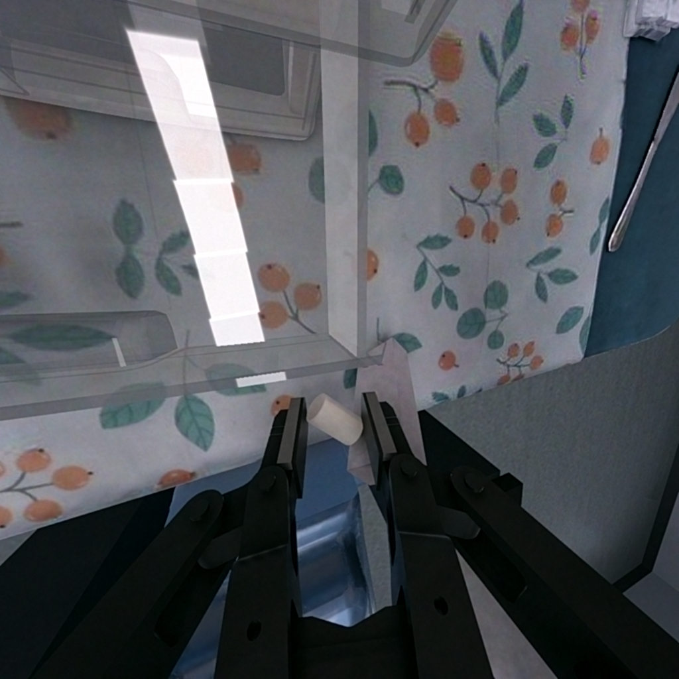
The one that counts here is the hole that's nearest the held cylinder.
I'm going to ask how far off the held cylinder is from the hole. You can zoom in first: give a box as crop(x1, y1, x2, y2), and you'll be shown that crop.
crop(300, 380, 400, 480)
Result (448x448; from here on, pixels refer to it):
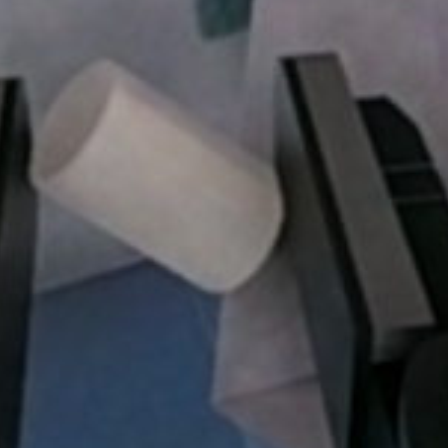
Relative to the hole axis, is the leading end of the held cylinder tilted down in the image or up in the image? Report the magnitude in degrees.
Up, 3°
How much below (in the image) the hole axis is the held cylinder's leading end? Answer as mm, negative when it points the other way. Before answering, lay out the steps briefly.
Leading end at (240, 227), hole at (313, 224)
Gap along the axis ≈ 9.5 mm
Pushed straight in, it lands at (290, 264)
Its miss has a component of 46.4 px down in the image
Scale that way ≈ 8.14 px/mm
Offset = 46.4 / 8.14 = 5.7 mm
=> 5.7
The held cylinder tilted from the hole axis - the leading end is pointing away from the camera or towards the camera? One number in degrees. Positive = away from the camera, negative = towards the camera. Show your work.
If it were straight, the held cylinder would be seen about 53° from end-on
It's seen about 56° from end-on
Its back end leans 56 - 53 = 3° away from the camera, so its leading end points towards the camera
=> -3
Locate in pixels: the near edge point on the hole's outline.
(355, 253)
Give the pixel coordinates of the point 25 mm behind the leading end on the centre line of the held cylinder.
(83, 128)
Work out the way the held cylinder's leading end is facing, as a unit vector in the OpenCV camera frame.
[0.75, 0.59, 0.30]
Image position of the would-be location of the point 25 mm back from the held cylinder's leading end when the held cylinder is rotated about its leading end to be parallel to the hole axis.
(95, 121)
